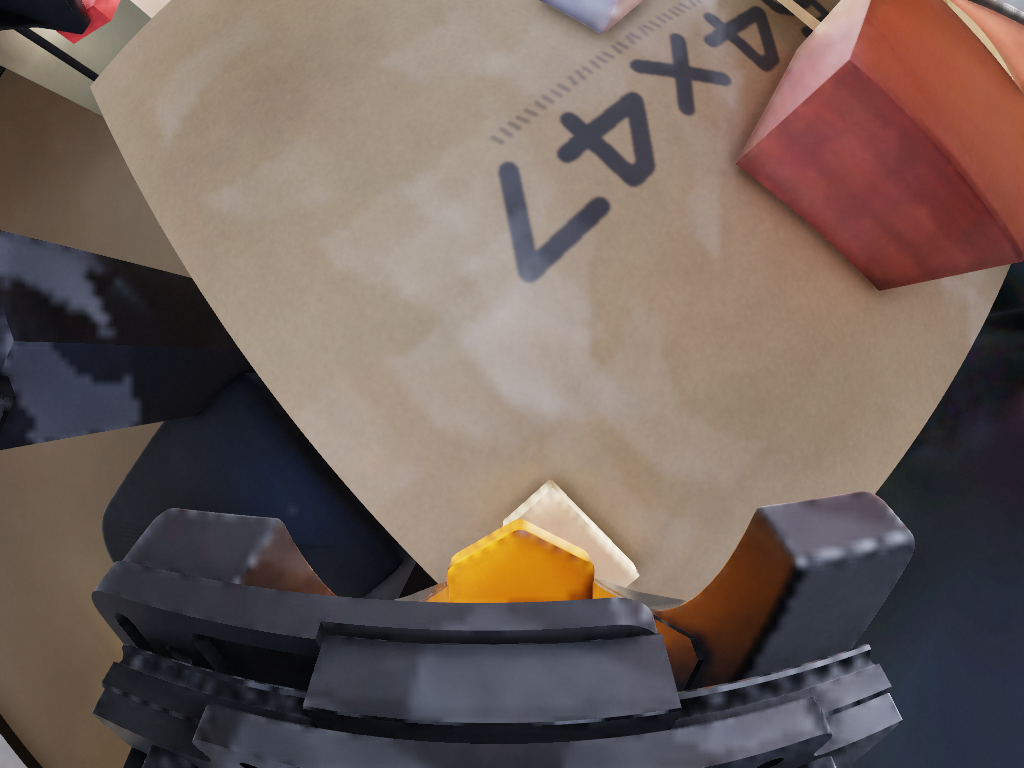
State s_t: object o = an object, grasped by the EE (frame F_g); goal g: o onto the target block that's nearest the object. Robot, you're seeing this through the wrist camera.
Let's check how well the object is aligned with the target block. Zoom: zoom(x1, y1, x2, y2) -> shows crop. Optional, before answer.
zoom(330, 388, 710, 768)
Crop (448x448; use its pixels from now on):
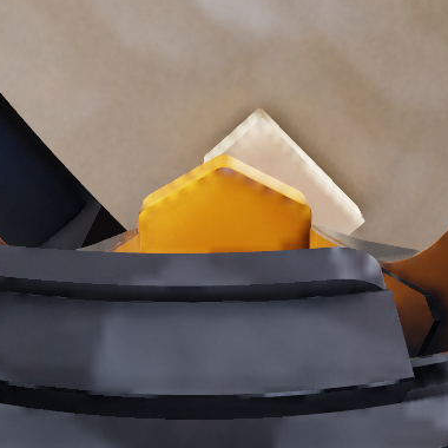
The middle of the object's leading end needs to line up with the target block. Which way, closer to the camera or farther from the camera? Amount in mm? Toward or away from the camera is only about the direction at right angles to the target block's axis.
Farther, 5.1 mm
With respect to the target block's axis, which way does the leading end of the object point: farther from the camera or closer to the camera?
Farther
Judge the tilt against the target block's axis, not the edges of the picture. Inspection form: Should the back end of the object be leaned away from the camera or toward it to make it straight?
The back end should be leaned 5° away from the camera.
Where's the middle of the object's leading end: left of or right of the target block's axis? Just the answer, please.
Left
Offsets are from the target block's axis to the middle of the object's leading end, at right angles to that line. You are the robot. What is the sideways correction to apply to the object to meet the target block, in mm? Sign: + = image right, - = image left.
+22.0 mm
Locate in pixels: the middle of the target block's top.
(286, 198)
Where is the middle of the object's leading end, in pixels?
(224, 239)
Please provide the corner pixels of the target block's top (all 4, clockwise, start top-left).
(201, 170), (262, 115), (367, 221), (308, 270)
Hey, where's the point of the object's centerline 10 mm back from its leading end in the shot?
(225, 251)
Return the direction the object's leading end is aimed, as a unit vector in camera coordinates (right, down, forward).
[0.00, 0.06, 1.00]
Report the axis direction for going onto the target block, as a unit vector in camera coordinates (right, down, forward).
[0.01, -0.04, 1.00]
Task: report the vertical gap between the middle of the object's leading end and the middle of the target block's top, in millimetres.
34.4 mm
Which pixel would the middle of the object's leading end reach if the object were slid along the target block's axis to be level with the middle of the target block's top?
(224, 195)
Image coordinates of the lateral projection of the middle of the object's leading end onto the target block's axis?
(299, 241)
